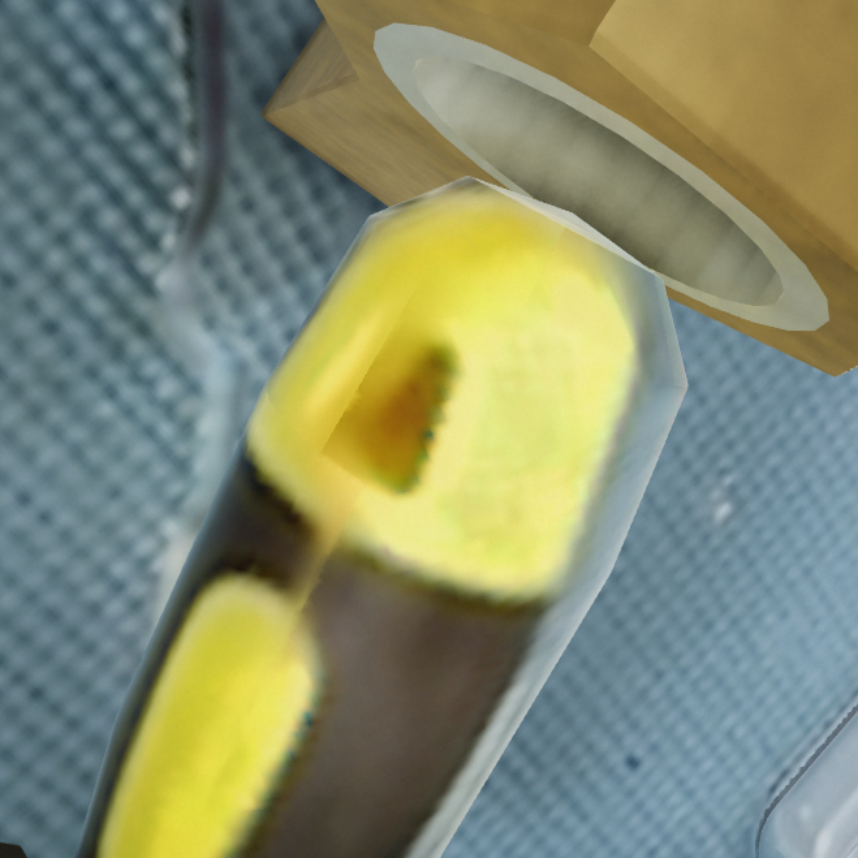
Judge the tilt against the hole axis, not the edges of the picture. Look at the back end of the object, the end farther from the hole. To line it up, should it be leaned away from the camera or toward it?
Toward it
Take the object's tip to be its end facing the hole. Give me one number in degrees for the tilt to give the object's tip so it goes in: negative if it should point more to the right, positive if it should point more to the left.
-6°
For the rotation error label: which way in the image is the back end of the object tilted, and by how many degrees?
Right, 6°
